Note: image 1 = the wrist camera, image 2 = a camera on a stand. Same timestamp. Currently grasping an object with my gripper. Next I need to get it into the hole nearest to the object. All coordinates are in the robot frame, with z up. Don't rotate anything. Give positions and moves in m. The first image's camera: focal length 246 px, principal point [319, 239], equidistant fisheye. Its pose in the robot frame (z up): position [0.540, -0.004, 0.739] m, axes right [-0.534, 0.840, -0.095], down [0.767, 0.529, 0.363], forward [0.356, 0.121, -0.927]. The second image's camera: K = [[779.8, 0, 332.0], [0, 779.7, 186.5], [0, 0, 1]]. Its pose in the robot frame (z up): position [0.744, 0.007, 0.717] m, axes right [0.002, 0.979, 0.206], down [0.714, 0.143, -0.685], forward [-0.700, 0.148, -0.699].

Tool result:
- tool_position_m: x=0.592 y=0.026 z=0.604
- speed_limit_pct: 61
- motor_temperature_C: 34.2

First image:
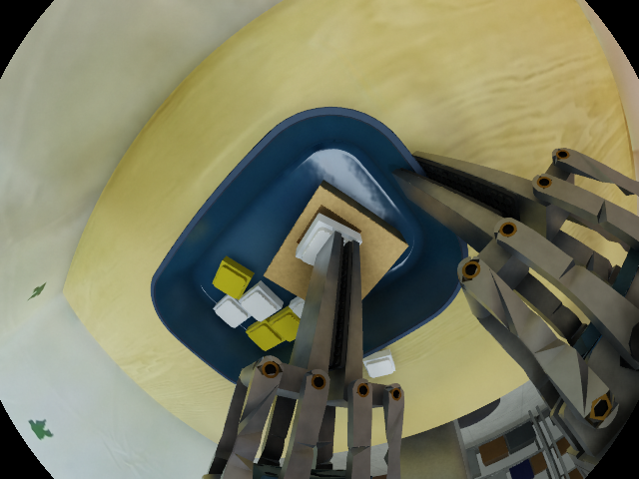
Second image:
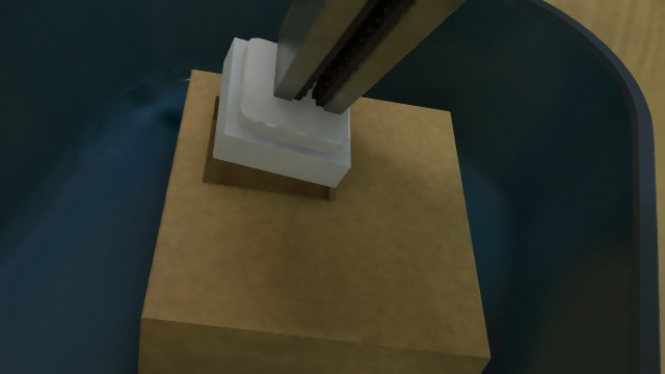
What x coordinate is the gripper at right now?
0.592 m
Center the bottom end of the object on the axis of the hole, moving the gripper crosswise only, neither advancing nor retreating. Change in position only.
x=0.000 y=0.000 z=0.000
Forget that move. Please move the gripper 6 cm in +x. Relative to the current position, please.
x=0.060 y=0.000 z=0.000
